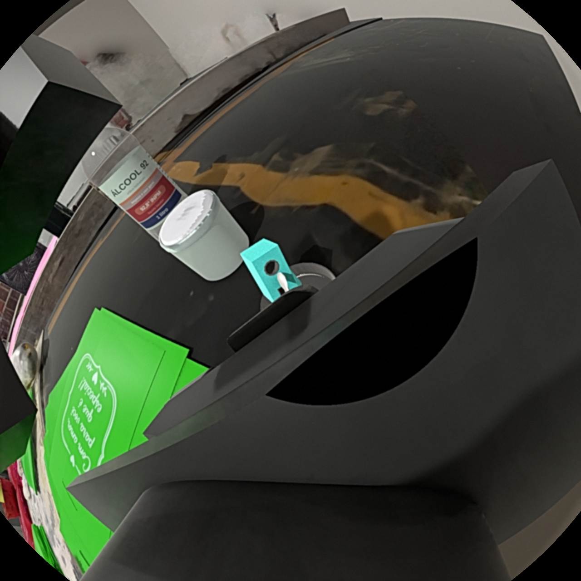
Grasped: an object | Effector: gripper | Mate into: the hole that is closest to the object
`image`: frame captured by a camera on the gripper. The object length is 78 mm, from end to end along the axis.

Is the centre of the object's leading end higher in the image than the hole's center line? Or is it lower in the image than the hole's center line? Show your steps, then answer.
Leading end at (279, 273), hole at (271, 267)
Gap along the axis ≈ 0.5 mm
Pushed straight in, it lands at (278, 273)
Its miss has a component of 6.6 px toward the bottom of the picture
Scale that way ≈ 1.49 px/mm
Offset = 6.6 / 1.49 = 4.4 mm
Answer: lower

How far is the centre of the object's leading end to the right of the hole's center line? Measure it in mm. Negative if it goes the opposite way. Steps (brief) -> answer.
Leading end at (279, 273), hole at (271, 267)
Gap along the axis ≈ 0.5 mm
Pushed straight in, it lands at (278, 273)
Its miss has a component of 6.9 px to the right
Scale that way ≈ 1.45 px/mm
Offset = 6.9 / 1.45 = 4.8 mm
Answer: 4.8

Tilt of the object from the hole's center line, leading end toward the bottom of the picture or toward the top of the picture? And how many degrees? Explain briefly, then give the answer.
Leading end at (279, 273)
10 mm back along its center line: (283, 282)
If it were straight, that would be at (286, 278)
The difference has a component of 4.2 px toward the bottom of the picture
At about 1.54 px/mm, that's 4.2 / 1.54 = 2.7 mm
Its back end leans asin(2.7 / 10) = 16° that way, so its leading end points toward the top of the picture
Answer: 16° up

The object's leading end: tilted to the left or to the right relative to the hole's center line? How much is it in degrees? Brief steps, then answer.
Leading end at (279, 273)
10 mm back along its center line: (283, 282)
If it were straight, that would be at (286, 278)
The difference has a component of 2.5 px to the left
At about 1.49 px/mm, that's 2.5 / 1.49 = 1.7 mm
Its back end leans asin(1.7 / 10) = 10° that way, so its leading end points to the right
Answer: 10° right
